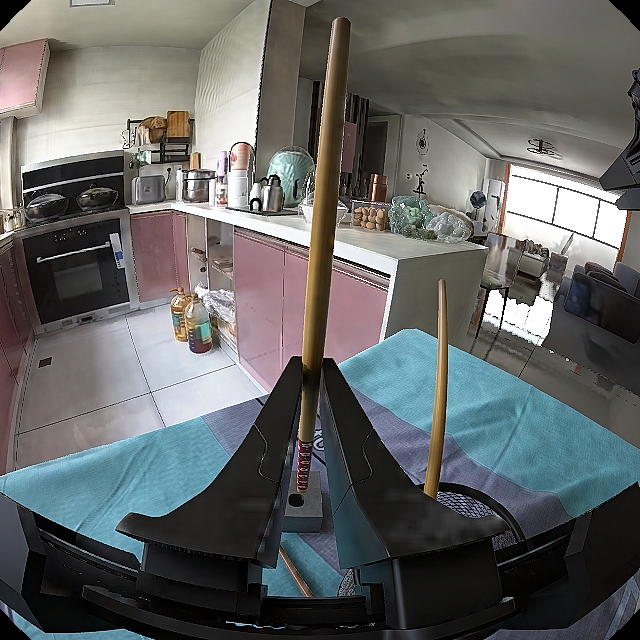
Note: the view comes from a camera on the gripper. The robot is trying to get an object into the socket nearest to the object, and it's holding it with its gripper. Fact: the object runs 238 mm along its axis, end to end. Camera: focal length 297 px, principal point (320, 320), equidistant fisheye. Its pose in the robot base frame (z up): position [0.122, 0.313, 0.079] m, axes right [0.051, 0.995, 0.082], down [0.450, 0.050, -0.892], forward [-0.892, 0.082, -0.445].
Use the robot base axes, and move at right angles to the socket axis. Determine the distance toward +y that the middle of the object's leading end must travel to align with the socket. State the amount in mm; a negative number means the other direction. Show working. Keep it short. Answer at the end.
Move to the right ≈ -3.8 mm, along [0.06, 1.00, 0.00]
Move further from the camera ≈ -5.2 mm, along [-1.00, 0.06, 0.00]
y: -3.8 × 1.0 + -5.2 × 0.06 = -4.1 mm
So: -4.1
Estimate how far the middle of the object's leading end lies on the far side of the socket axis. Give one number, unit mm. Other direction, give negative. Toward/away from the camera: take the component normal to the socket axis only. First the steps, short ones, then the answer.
Leading end at (302, 488), socket at (296, 500)
Gap along the axis ≈ 8.9 mm
Pushed straight in, it lands at (301, 494)
Its miss has a component of 5.8 px further from the camera
Scale that way ≈ 1.12 px/mm
Offset = 5.8 / 1.12 = 5.2 mm
So: 5.2
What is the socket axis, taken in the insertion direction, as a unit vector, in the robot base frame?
[0.00, 0.00, -1.00]
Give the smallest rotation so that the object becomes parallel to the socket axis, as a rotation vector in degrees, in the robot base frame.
[-1, -12, 0]
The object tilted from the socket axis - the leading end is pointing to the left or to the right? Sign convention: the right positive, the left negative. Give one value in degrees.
0
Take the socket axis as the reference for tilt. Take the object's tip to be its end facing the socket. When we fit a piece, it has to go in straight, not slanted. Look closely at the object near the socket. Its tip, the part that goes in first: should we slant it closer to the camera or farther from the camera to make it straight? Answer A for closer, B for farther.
A
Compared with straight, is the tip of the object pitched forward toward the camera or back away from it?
The tip is pitched back away from the camera.
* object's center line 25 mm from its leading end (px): (303, 477)
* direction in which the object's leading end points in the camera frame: [-0.07, 0.78, 0.63]
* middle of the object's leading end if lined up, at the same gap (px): (296, 494)
